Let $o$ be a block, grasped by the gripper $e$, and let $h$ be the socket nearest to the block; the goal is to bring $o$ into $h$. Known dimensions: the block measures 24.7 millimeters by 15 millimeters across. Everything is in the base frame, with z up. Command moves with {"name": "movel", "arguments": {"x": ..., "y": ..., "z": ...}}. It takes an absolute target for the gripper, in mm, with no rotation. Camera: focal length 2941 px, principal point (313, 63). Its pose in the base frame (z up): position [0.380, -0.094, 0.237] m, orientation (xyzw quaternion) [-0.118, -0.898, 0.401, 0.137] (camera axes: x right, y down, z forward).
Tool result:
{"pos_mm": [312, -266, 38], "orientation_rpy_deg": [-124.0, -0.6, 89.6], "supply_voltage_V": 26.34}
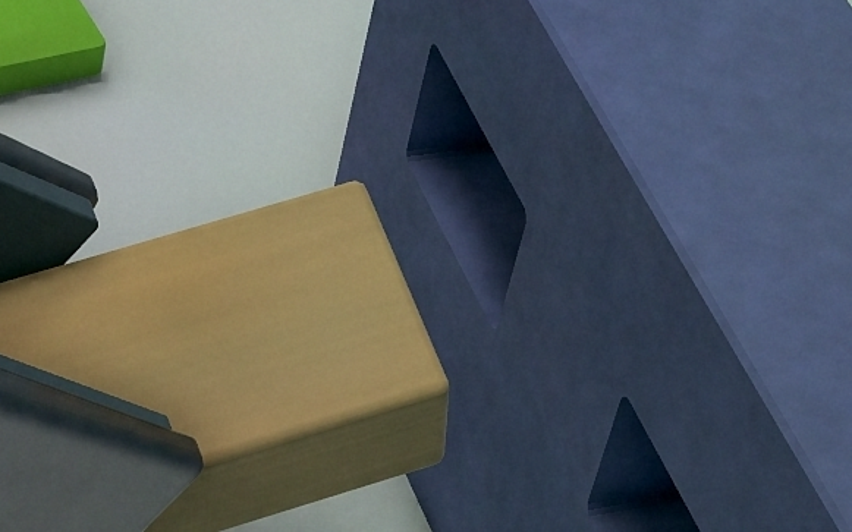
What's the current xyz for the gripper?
[312, -266, 38]
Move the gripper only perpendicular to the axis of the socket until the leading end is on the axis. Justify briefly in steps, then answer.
Now at [312, -266, 38]
Move by [0, -17, 0]
x: 312 + 0 = 312
y: -266 - 17 = -283
z: 38 + 0 = 38
Final answer: {"name": "movel", "arguments": {"x": 312, "y": -283, "z": 38}}
